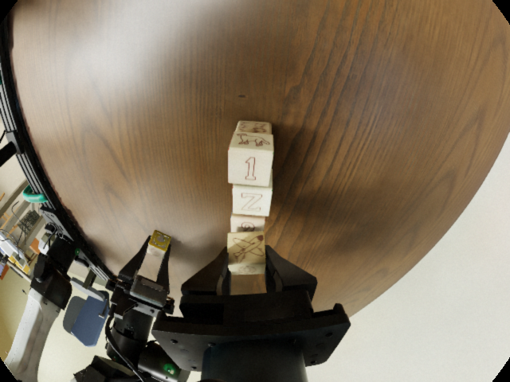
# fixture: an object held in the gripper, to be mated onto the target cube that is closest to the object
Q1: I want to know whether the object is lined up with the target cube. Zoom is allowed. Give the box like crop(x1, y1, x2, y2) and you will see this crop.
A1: crop(210, 190, 310, 290)
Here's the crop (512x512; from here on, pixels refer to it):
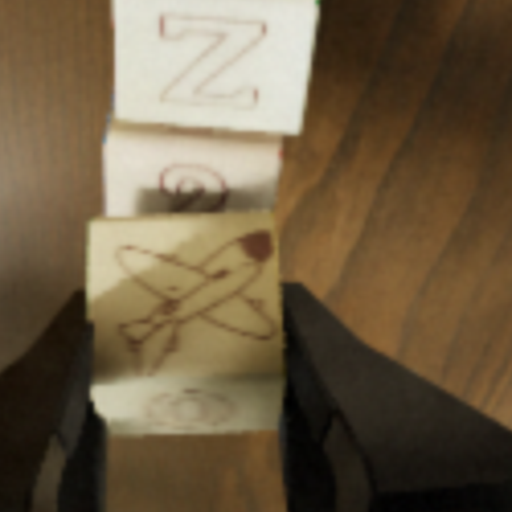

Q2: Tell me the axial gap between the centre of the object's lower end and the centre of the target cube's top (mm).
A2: 5 mm

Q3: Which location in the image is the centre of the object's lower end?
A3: [185, 249]

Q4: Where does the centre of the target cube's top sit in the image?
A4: [189, 205]

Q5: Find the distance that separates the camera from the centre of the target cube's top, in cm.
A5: 18.9 cm

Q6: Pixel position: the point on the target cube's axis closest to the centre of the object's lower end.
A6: [187, 228]

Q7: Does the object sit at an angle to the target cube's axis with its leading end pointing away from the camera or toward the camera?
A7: toward

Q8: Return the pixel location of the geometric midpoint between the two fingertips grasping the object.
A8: [187, 309]

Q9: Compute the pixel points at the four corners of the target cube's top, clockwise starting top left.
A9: [102, 141], [284, 158], [267, 261], [105, 246]

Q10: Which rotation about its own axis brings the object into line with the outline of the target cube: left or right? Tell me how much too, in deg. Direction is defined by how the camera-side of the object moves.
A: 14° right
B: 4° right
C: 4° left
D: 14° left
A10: B

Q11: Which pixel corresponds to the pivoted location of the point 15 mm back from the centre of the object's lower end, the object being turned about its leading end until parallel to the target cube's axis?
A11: [177, 320]

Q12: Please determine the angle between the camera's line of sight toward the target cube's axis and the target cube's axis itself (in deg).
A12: 51°

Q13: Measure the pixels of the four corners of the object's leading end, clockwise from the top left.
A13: [89, 211], [273, 205], [269, 281], [107, 287]

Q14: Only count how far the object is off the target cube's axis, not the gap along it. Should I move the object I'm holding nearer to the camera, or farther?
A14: I should move it nearer.

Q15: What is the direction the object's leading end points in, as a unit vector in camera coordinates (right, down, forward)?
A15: [-0.04, -0.77, 0.64]

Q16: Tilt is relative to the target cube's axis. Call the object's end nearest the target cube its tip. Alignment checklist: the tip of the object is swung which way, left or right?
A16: left

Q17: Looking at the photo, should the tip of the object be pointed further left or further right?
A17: It should be pointed further right.

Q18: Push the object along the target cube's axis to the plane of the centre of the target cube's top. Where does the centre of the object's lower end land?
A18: [187, 226]
